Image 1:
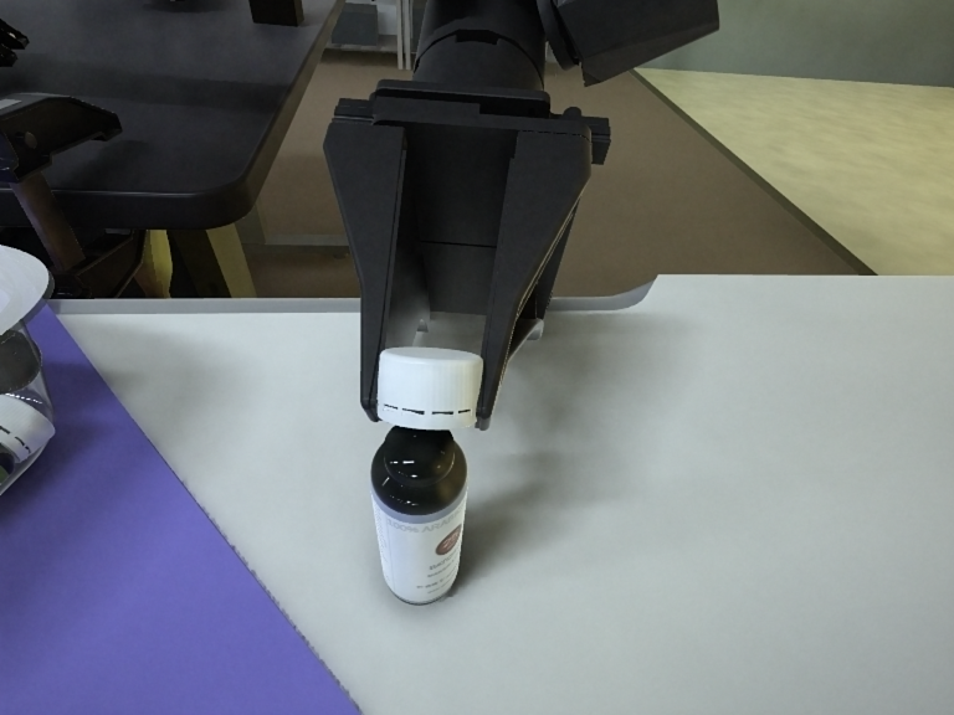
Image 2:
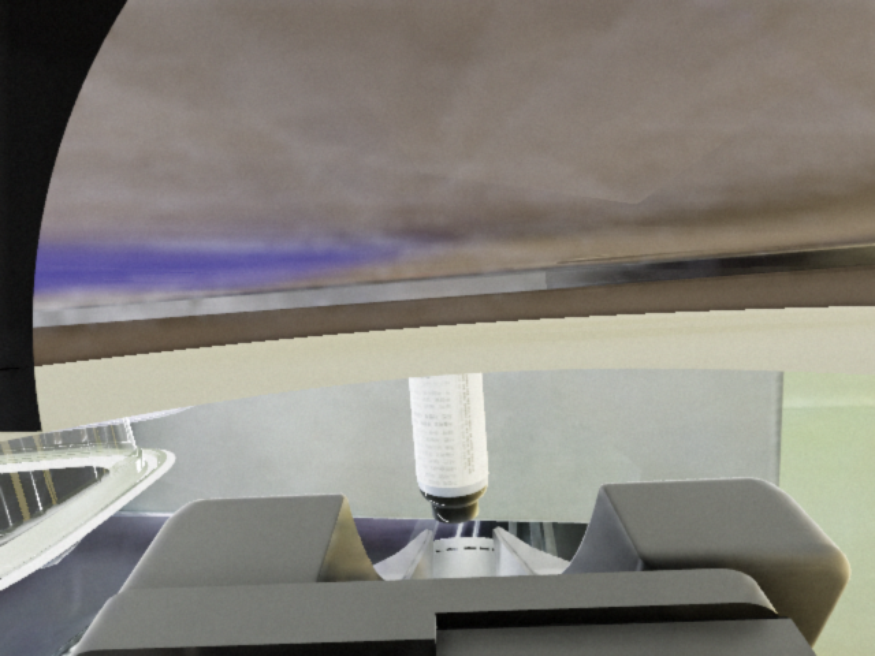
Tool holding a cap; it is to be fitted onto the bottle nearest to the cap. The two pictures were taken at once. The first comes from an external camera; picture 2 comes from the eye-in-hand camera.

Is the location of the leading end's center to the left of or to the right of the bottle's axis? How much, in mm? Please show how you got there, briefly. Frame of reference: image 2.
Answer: Leading end at (463, 541), bottle at (455, 511)
Gap along the axis ≈ 10.8 mm
Pushed straight on, it lands at (461, 511)
Its miss has a component of 5.9 px right
Scale that way ≈ 2.94 px/mm
Offset = 5.9 / 2.94 = 2.0 mm
Final answer: right, 2.0 mm

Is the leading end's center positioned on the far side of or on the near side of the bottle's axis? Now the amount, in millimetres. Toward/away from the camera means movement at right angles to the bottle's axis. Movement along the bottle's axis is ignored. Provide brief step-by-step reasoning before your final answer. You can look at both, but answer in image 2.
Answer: Image 2: leading end at (463, 541), bottle at (455, 511)
Image 1: leading end at (428, 416), bottle at (419, 444)
Let g be the gap along the axis, d the offset away from image 2's camera, and s the offset to the right in image 2
s ≈ 2.0 mm
In image 2 it looks 9.6 mm out along the axis: 0.89 g - 0.45 d = 9.6
In image 1 it looks 5.8 mm out along the axis: 0.58 g - 0.8 d - 0.14 s = 5.8
Solving: g = 11.0 mm, d = 0.3 mm
Final answer: far side, 0.3 mm

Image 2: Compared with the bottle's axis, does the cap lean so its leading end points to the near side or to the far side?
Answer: far side
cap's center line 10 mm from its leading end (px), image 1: (431, 369)
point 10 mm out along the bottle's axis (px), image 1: (418, 417)
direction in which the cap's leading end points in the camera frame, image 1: [-0.07, 0.99, 0.12]
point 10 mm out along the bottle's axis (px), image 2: (457, 539)
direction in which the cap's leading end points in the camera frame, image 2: [-0.02, -0.84, 0.54]
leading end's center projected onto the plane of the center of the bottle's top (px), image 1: (428, 446)

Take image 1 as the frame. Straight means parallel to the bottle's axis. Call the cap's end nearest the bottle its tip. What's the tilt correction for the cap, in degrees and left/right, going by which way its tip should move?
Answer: 4° right

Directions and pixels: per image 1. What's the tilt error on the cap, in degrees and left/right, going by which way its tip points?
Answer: 4° left
